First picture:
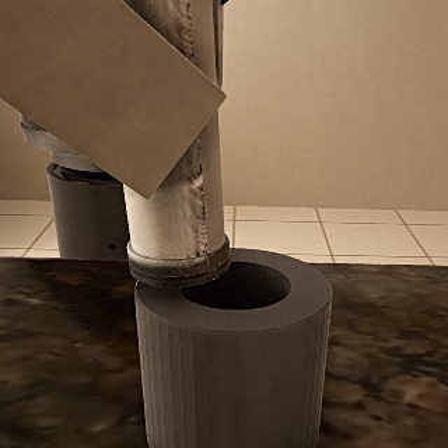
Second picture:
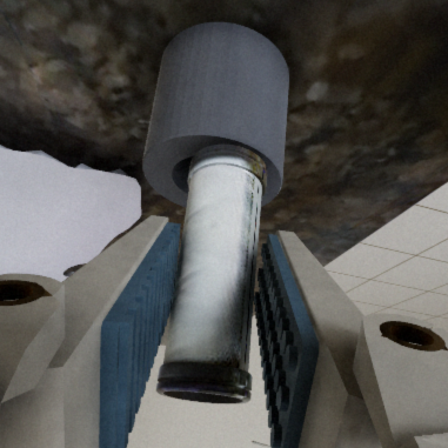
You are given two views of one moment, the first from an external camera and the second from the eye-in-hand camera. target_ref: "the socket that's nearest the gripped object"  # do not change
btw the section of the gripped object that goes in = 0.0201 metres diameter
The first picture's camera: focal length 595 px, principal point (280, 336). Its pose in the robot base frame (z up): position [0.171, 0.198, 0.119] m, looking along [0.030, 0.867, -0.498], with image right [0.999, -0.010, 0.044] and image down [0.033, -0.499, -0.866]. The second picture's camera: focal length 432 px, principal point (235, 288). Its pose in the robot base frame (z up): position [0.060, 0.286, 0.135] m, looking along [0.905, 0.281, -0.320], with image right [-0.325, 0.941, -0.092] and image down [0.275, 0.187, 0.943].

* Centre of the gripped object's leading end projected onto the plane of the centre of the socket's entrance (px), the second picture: (229, 161)
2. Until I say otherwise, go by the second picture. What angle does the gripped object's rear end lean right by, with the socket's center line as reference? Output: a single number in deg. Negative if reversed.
0.2
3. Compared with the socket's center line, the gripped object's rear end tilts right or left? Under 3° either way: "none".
none
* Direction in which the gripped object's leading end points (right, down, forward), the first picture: [0.01, 0.86, 0.51]
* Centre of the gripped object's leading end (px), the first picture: (181, 267)
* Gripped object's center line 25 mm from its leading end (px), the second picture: (219, 255)
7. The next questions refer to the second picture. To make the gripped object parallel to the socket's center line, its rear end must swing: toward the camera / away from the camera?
Away
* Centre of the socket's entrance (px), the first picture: (234, 283)
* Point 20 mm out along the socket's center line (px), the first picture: (235, 186)
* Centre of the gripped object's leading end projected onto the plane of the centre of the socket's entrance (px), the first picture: (181, 278)
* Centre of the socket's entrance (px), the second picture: (212, 180)
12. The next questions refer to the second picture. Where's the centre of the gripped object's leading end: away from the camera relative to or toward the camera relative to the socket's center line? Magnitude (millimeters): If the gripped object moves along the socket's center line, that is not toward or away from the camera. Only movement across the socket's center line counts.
Toward, 10 mm
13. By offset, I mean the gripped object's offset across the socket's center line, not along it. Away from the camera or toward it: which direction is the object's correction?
Away from the camera.
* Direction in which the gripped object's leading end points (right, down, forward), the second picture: [0.08, -0.93, 0.37]
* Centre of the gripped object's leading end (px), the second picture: (228, 169)
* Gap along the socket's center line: 2 mm
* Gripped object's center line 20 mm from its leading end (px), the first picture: (171, 168)
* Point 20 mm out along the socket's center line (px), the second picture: (204, 244)
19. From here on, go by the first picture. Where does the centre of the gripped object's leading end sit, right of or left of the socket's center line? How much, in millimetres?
Left, 11 mm
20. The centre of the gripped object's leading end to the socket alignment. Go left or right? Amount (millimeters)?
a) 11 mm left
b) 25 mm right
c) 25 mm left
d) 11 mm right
d
